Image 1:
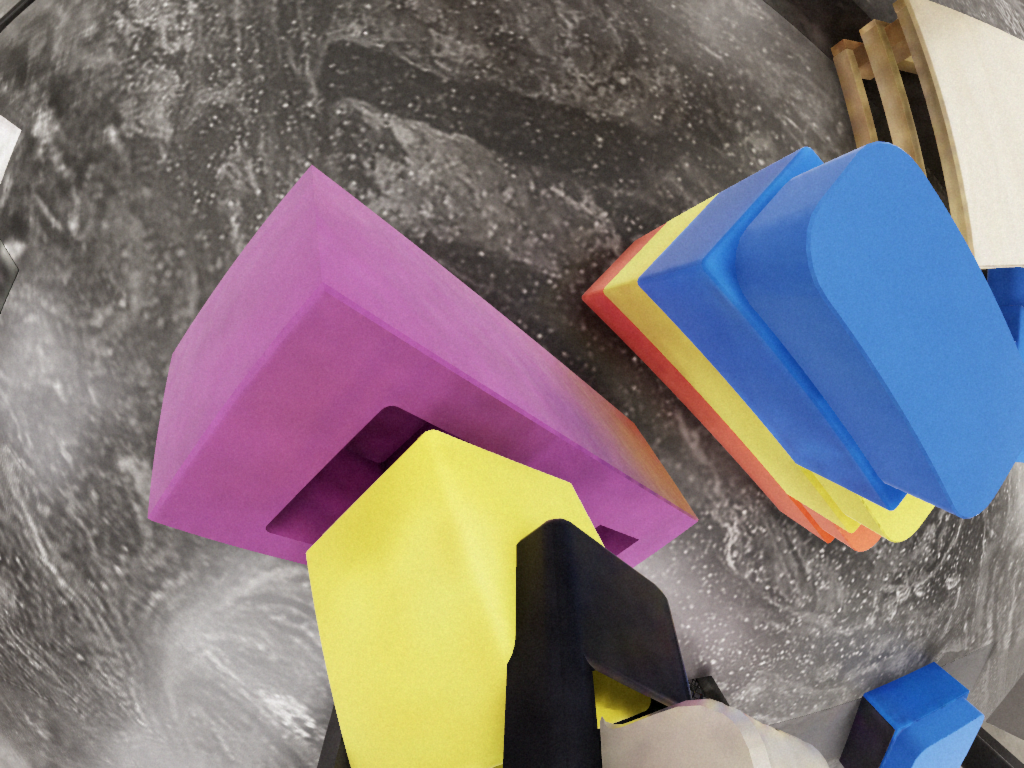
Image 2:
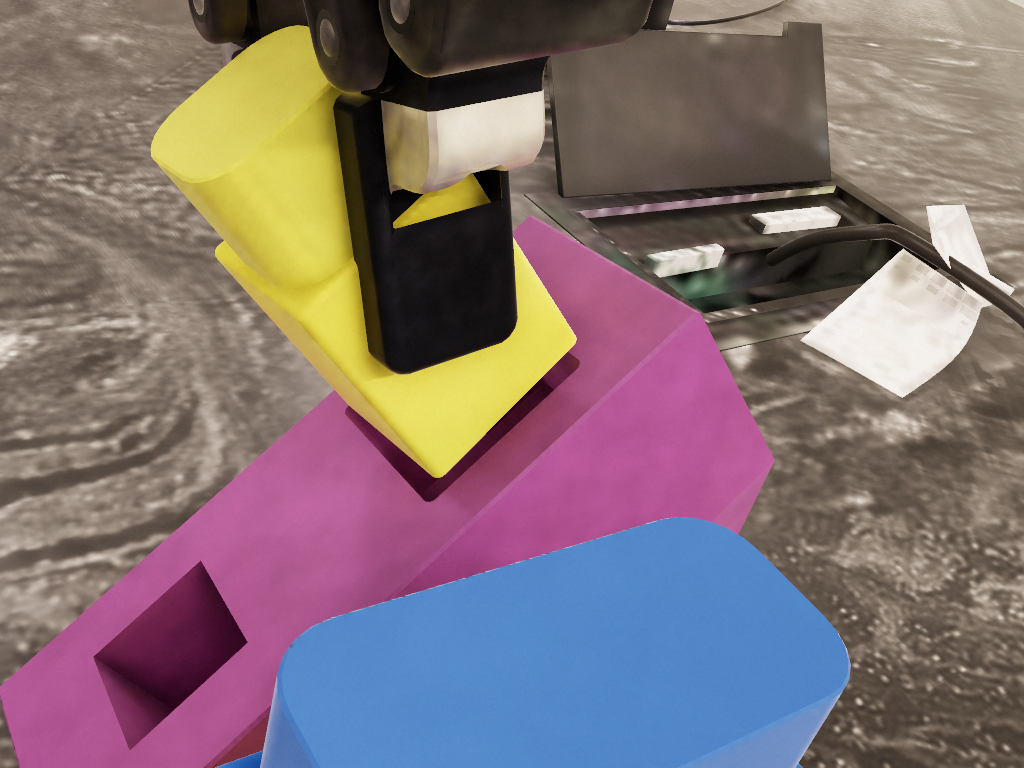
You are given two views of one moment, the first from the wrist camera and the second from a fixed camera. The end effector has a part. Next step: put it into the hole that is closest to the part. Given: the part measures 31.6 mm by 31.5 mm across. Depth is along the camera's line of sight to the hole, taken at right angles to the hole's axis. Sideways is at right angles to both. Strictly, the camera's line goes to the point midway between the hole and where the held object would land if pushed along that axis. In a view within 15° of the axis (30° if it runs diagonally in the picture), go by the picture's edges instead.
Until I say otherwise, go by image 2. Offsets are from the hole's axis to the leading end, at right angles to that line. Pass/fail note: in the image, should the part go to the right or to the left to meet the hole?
To the left

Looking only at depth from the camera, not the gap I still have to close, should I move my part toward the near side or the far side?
Toward the far side.

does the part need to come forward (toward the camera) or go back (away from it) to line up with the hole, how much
back, 7.7 mm

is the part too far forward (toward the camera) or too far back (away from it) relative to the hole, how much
too far forward, 7.7 mm

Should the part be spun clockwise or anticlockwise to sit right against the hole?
clockwise

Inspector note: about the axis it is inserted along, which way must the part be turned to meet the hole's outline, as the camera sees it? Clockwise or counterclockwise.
clockwise

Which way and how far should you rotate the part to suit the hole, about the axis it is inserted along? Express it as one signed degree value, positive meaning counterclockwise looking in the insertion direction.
-4°
